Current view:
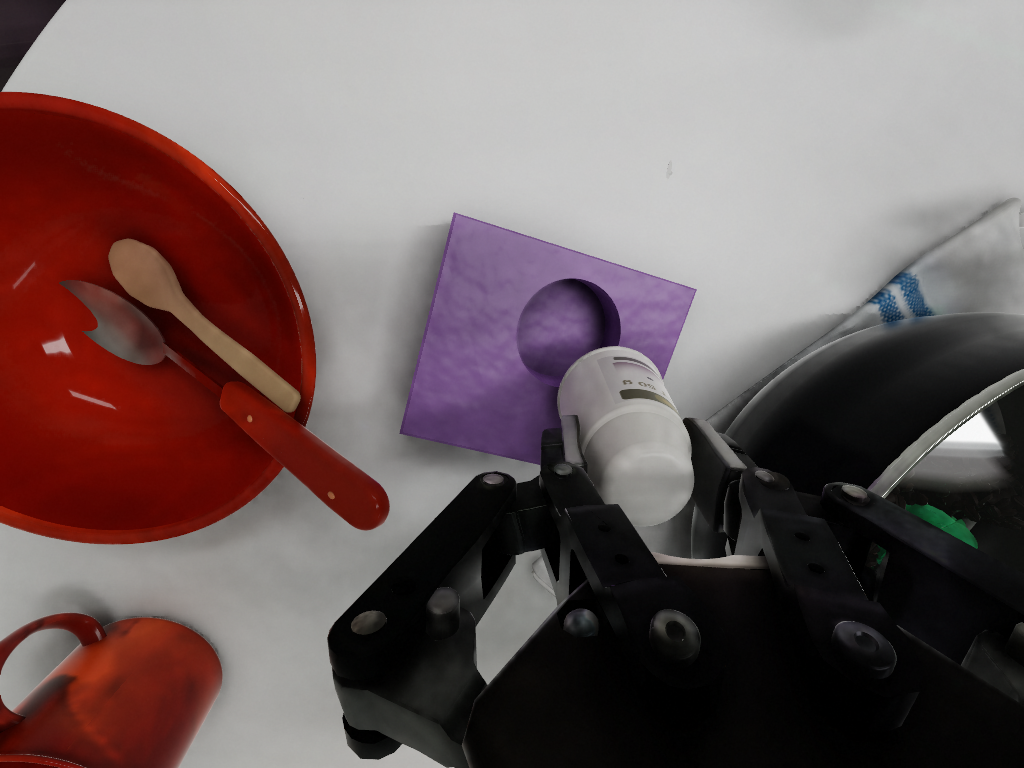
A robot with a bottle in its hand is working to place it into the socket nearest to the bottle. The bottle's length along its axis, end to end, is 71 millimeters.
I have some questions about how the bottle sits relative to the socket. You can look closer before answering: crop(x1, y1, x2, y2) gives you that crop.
crop(430, 180, 810, 560)
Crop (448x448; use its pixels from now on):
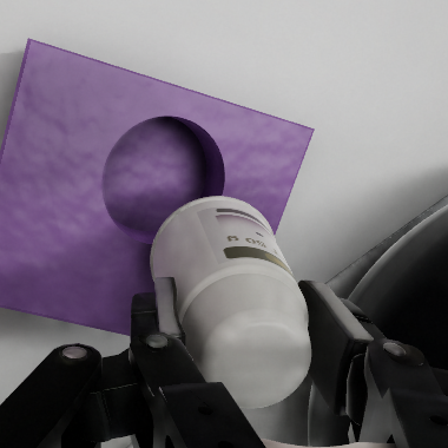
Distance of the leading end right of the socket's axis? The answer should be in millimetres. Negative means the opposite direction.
16
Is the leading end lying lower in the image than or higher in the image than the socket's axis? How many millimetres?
26 mm lower
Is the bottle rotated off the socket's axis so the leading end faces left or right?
Right
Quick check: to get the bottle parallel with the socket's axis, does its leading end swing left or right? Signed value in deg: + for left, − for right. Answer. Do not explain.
10
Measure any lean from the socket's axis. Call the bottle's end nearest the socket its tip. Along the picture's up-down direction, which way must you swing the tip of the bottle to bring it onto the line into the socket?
Downward
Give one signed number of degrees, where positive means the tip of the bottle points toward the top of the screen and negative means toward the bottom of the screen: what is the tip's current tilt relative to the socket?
5
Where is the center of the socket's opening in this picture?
(164, 182)
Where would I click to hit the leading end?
(211, 256)
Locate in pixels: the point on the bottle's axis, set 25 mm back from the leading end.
(223, 285)
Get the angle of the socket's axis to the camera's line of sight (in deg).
16
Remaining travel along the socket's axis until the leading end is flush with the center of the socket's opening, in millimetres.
13 mm
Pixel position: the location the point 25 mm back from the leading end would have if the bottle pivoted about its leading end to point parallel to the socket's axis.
(237, 279)
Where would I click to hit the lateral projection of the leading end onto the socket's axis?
(172, 188)
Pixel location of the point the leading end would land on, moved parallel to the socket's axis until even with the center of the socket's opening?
(201, 247)
